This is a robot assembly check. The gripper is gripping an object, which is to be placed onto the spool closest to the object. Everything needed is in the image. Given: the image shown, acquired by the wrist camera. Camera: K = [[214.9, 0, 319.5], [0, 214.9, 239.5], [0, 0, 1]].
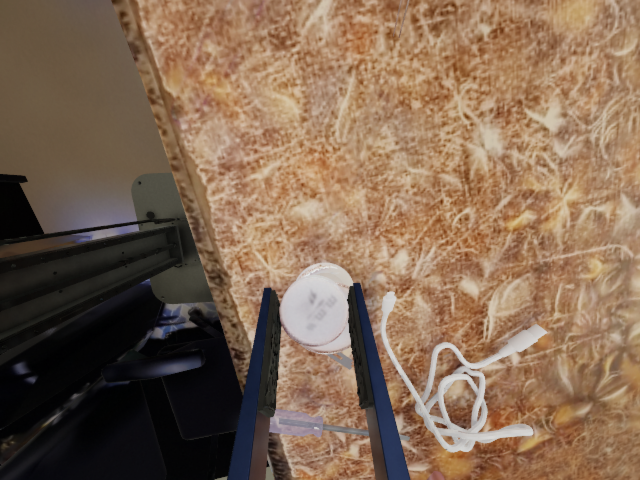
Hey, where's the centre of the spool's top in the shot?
(328, 319)
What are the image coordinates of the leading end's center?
(314, 306)
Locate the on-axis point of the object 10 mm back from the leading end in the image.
(314, 312)
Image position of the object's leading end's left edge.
(282, 310)
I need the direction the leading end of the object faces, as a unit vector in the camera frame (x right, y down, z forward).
[-0.01, -0.02, 1.00]
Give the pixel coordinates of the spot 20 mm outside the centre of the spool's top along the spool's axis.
(331, 339)
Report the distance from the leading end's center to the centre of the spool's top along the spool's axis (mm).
7.9 mm
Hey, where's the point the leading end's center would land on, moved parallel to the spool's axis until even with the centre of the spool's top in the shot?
(314, 300)
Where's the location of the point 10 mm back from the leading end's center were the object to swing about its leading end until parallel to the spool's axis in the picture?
(314, 315)
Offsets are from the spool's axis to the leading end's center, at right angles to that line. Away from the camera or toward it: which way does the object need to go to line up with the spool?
away
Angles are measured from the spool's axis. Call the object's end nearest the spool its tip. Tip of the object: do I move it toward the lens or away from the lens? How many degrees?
Toward the lens, 10°
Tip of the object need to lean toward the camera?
Yes
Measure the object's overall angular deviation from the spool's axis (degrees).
10°
